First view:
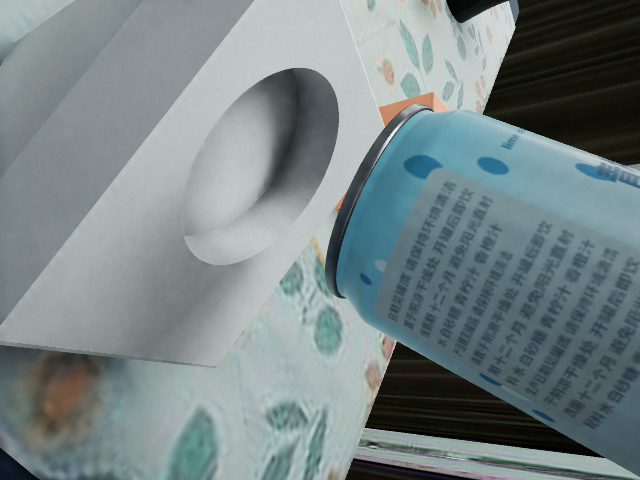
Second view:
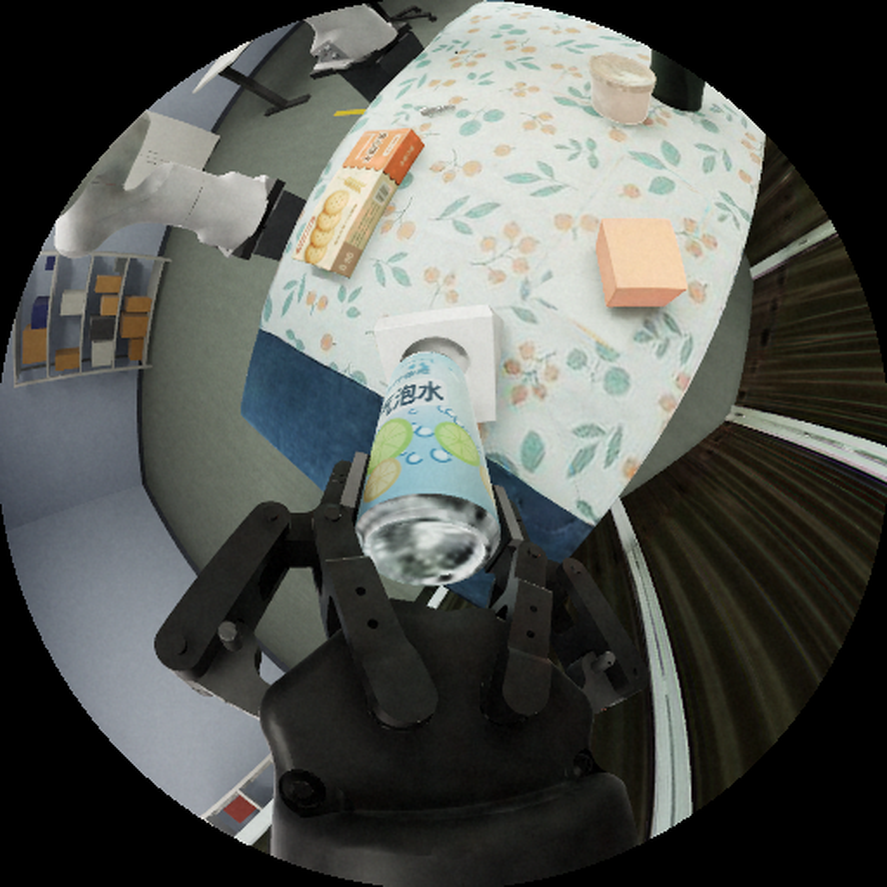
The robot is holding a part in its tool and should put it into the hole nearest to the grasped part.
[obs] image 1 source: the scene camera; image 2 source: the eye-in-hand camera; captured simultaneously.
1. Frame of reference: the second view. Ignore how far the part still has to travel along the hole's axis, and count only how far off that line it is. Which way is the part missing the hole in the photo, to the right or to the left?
It's missing it to the left.
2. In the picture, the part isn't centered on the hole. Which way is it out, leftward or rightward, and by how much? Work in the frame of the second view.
Leftward, 5.6 mm
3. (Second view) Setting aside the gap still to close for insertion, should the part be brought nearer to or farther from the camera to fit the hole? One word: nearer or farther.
farther
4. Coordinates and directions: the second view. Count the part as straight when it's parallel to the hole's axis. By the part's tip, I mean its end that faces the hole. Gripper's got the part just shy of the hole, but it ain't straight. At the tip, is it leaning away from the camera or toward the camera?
Away
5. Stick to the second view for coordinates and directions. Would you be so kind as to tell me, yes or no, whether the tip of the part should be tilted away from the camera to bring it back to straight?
No
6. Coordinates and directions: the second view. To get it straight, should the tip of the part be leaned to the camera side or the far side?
Lean it 8° to the camera side.
